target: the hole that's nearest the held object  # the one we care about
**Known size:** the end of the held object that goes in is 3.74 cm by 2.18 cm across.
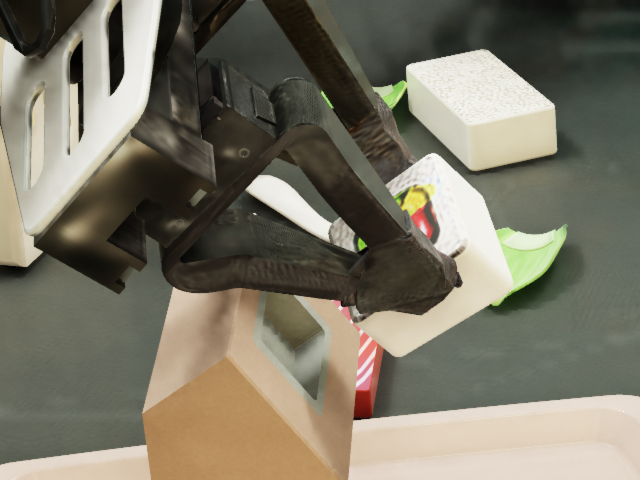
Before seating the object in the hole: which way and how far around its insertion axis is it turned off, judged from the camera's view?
counterclockwise 23°

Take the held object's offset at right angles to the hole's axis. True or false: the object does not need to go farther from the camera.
False

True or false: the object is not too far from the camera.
True

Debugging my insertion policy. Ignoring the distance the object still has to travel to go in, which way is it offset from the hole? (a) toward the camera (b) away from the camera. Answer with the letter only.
a

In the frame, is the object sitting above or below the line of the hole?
Below

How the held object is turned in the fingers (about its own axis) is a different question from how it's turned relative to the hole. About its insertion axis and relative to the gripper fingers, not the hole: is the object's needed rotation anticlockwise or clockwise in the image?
clockwise
